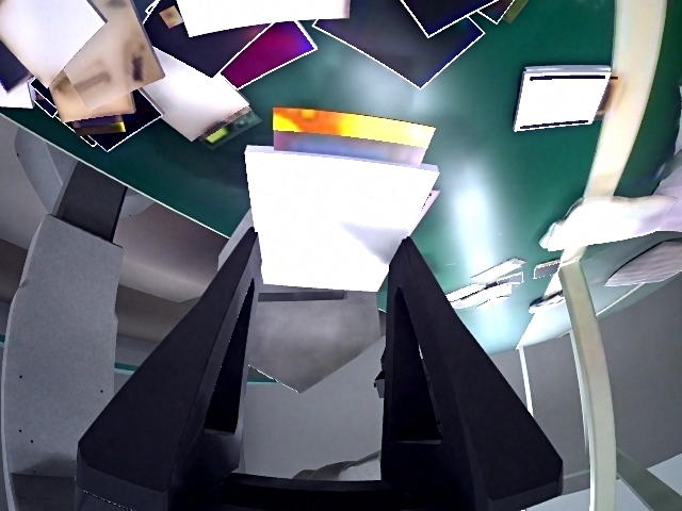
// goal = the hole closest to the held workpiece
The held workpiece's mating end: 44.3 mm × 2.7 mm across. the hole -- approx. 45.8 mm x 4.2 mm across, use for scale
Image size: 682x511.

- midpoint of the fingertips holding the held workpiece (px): (328, 241)
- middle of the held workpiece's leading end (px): (321, 285)
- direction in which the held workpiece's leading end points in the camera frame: [-0.14, 0.52, 0.84]
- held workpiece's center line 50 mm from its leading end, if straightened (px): (337, 215)
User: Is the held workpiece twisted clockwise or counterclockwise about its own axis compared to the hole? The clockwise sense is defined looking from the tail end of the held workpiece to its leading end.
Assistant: clockwise
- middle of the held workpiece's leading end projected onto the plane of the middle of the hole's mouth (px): (317, 300)
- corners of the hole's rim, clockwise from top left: (245, 293), (346, 290), (347, 299), (245, 302)
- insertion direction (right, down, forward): [-0.14, 0.42, 0.90]
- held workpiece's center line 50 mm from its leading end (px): (338, 196)
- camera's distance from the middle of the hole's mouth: 14.0 cm
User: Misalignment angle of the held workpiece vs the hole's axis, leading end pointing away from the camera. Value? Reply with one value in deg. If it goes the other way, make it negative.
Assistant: -6.6
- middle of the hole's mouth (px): (296, 296)
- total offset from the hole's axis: 9.5 mm
